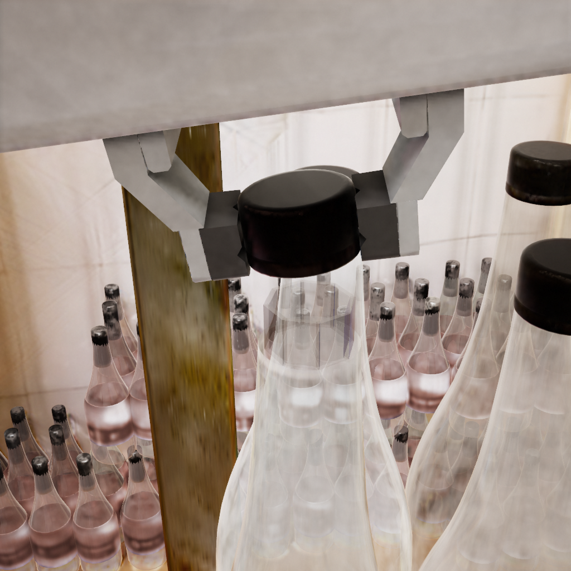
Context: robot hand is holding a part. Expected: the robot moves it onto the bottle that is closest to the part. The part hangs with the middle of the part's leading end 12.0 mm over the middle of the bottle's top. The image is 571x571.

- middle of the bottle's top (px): (309,300)
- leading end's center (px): (304,251)
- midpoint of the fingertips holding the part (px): (305,260)
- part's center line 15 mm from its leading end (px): (296,197)
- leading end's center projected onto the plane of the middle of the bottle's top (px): (303,292)

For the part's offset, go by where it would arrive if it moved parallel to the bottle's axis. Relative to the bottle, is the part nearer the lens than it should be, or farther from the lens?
Farther

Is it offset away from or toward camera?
Away

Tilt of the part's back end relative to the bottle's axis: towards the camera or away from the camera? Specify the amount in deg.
0°

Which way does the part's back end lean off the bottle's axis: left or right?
left
